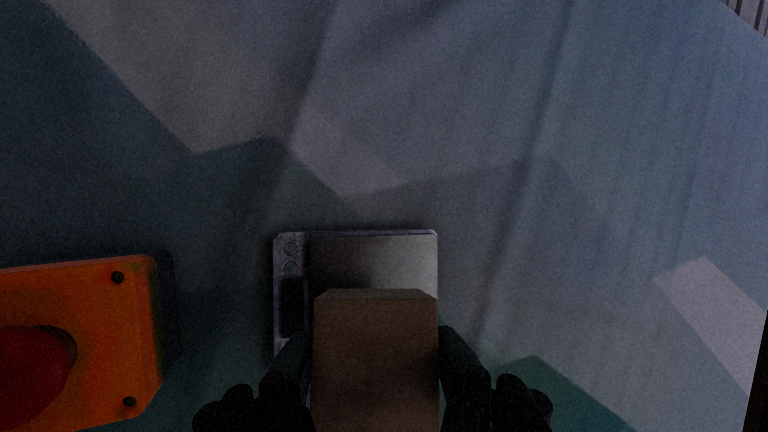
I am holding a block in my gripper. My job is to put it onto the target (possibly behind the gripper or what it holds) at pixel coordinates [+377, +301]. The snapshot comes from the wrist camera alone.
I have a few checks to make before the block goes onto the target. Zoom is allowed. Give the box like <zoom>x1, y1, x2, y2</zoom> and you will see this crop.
<zoom>170, 122, 480, 432</zoom>
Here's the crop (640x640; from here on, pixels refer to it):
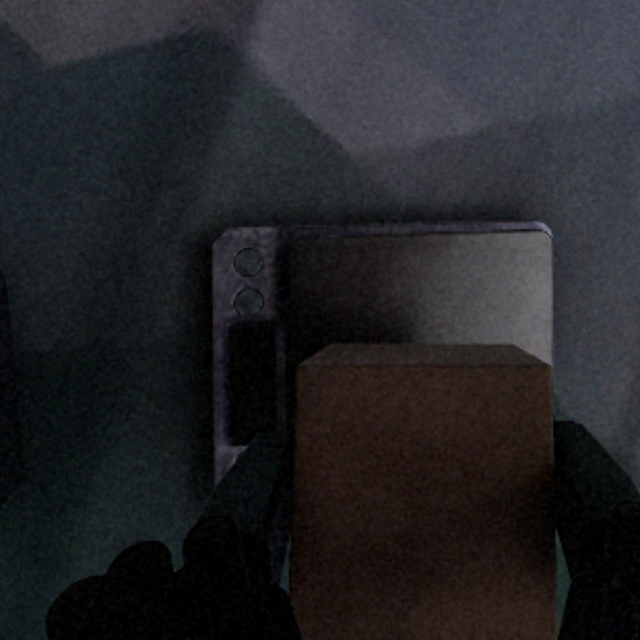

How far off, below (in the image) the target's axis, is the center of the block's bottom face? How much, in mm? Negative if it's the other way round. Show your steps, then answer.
Leading end at (422, 441), target at (428, 371)
Gap along the axis ≈ 30.6 mm
Pushed straight on, it lands at (398, 410)
Its miss has a component of 36.1 px down in the image
Scale that way ≈ 2.77 px/mm
Offset = 36.1 / 2.77 = 13.0 mm
=> 13.0

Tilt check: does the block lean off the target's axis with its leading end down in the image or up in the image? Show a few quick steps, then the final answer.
Leading end at (422, 441)
50 mm back along its center line: (424, 489)
If it were straight, that would be at (478, 517)
The difference has a component of 32.0 px up in the image
At about 4.14 px/mm, that's 32.0 / 4.14 = 7.7 mm
Its back end leans asin(7.7 / 50) = 9° that way, so its leading end points down in the image
=> Down

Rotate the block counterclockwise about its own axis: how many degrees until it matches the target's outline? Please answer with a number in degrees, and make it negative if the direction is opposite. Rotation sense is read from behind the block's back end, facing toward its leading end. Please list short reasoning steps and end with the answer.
Across its leading end, its midline runs from (327, 442) to (515, 440)
Matched to the target, that would run from (327, 445) to (515, 437)
So it's rolled about 2° clockwise
=> 2

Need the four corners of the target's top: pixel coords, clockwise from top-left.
(284, 236), (554, 228), (555, 489), (286, 532)

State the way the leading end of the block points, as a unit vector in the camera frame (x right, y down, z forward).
[-0.04, 0.14, 0.99]

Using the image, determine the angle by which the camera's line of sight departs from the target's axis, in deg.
23°
